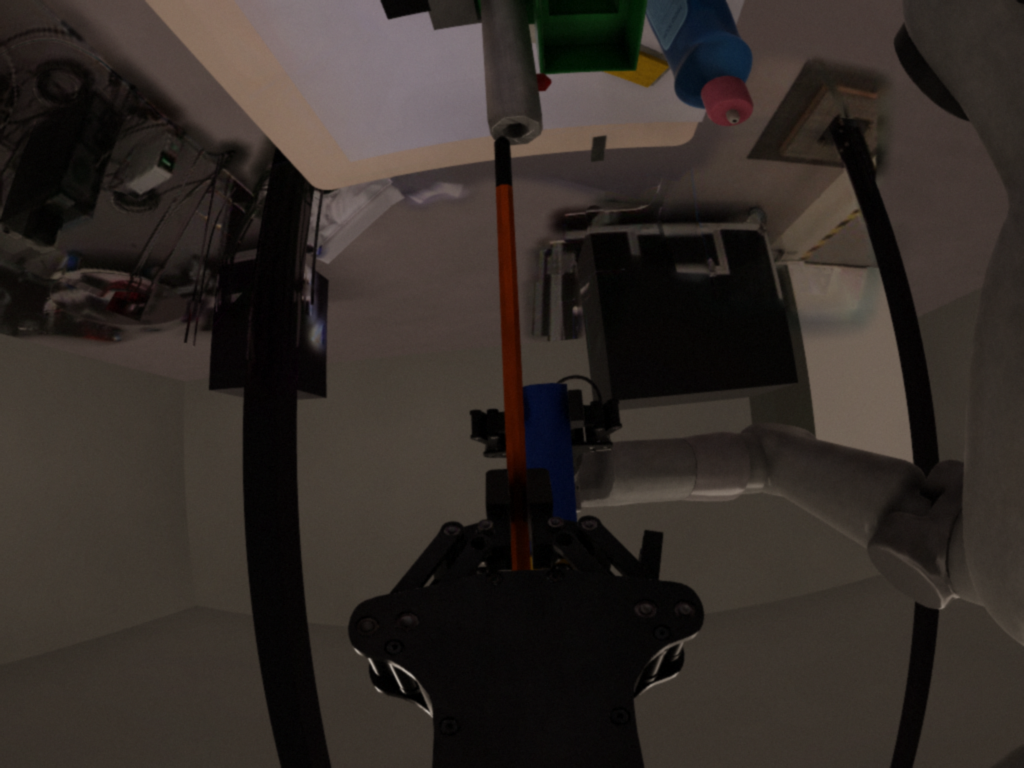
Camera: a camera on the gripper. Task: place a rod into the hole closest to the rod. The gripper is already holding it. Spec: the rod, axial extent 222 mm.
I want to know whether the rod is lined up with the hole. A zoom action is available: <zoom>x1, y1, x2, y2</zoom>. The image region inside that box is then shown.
<zoom>460, 100, 560, 200</zoom>
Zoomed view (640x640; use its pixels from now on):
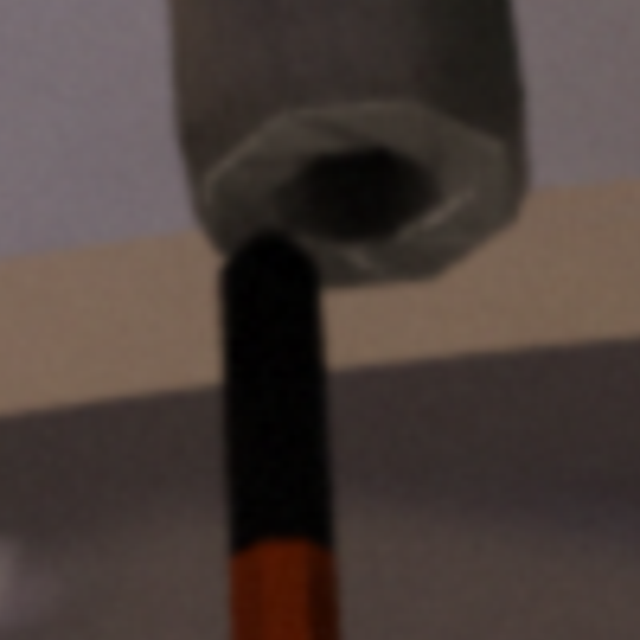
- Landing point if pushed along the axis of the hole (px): [267, 238]
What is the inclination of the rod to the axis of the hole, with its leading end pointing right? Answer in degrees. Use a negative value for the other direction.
+1
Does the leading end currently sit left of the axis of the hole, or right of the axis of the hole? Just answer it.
Left
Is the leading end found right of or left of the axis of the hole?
Left
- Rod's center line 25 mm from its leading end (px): [281, 536]
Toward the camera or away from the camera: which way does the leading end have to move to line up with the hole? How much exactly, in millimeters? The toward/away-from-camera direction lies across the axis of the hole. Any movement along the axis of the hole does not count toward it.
Toward, 3.5 mm
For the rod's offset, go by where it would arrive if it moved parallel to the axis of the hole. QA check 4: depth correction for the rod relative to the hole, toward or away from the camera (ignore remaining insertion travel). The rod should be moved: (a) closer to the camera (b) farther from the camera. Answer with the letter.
a
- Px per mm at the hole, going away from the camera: 8.6
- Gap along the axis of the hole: 1.0 mm
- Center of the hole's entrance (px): [360, 201]
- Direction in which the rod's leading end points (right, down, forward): [-0.04, -0.98, 0.17]
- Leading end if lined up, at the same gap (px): [361, 212]
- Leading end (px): [268, 249]
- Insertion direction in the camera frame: [-0.07, -0.99, 0.16]
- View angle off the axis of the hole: 51 deg
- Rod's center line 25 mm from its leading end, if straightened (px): [290, 538]
